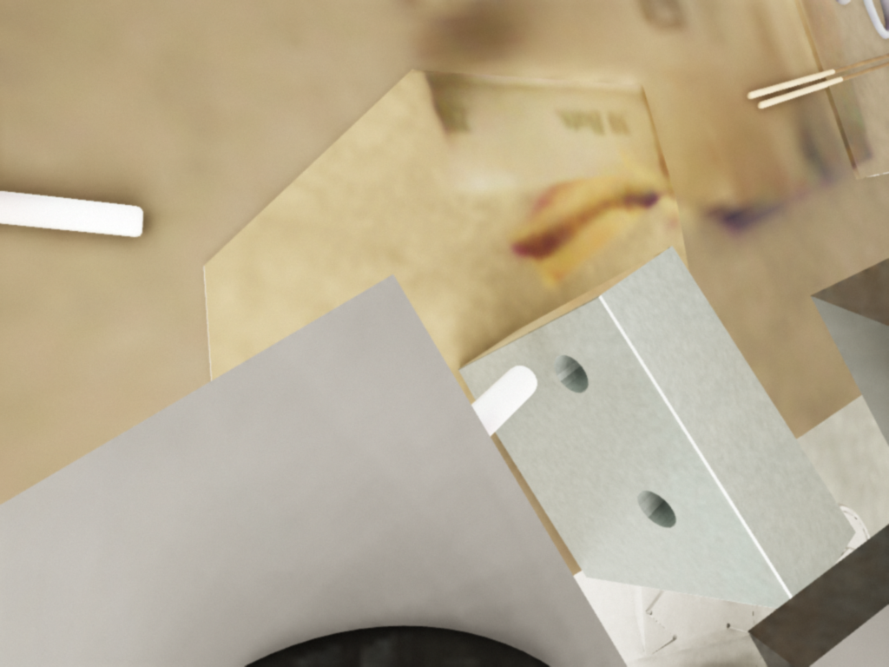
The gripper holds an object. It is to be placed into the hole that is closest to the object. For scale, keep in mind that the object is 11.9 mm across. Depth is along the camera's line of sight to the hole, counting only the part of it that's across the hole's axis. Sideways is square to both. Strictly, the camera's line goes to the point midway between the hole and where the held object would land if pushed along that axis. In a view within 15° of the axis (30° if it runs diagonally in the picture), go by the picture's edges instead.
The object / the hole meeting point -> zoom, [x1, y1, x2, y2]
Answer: [430, 280, 640, 490]
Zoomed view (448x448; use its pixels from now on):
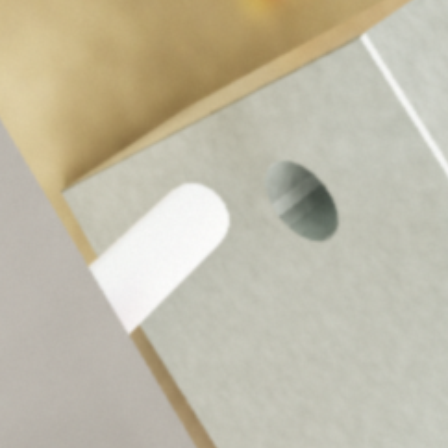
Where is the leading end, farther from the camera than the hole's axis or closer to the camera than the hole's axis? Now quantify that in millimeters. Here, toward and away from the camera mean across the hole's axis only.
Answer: Farther, 1.0 mm
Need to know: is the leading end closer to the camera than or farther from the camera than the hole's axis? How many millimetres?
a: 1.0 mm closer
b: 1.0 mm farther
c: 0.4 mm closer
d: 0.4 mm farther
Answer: b
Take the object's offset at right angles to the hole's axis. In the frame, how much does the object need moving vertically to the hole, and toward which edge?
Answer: 8.9 mm, toward the bottom edge
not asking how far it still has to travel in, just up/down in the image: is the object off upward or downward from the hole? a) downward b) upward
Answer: b
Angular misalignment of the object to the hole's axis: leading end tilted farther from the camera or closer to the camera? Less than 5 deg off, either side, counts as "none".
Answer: Farther
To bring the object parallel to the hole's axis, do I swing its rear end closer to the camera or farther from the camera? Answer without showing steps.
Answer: Farther
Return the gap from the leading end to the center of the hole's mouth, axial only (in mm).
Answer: 16.8 mm
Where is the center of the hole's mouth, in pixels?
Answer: [300, 201]
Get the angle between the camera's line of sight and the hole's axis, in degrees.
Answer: 54 deg
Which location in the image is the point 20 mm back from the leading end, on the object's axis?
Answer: [141, 268]
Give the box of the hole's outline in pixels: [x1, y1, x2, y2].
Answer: [265, 160, 338, 241]
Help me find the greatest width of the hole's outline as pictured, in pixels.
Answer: 94 px
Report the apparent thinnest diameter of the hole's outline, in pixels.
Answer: 54 px
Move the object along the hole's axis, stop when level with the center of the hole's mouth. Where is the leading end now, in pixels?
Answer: [267, 163]
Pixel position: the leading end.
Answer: [202, 209]
